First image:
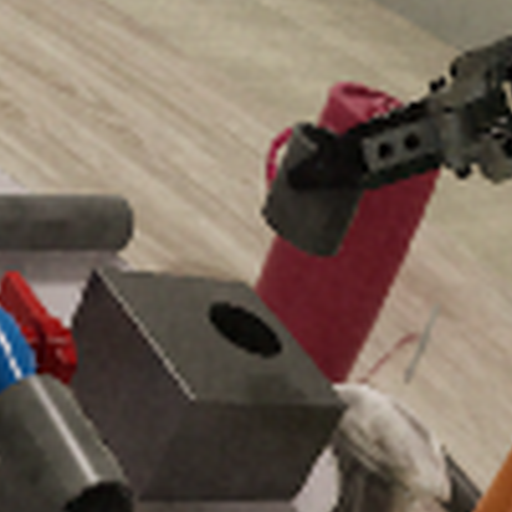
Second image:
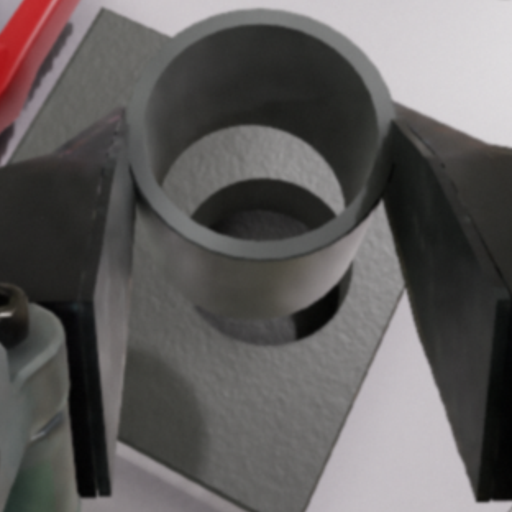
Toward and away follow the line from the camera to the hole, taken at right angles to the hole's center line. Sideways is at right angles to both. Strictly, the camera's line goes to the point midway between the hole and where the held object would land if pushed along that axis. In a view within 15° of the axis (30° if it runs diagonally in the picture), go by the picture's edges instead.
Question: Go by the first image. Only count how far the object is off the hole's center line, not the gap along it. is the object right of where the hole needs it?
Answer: yes
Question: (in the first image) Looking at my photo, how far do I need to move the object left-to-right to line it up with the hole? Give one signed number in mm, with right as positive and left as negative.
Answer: -4.2 mm
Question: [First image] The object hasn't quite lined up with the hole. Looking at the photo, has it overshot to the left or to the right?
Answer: It has overshot to the right.
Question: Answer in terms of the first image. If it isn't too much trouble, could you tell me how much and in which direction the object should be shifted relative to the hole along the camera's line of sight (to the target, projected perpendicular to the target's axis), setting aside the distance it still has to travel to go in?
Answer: 6.4 mm away from the camera
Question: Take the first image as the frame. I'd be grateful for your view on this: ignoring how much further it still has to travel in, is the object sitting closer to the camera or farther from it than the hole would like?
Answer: closer
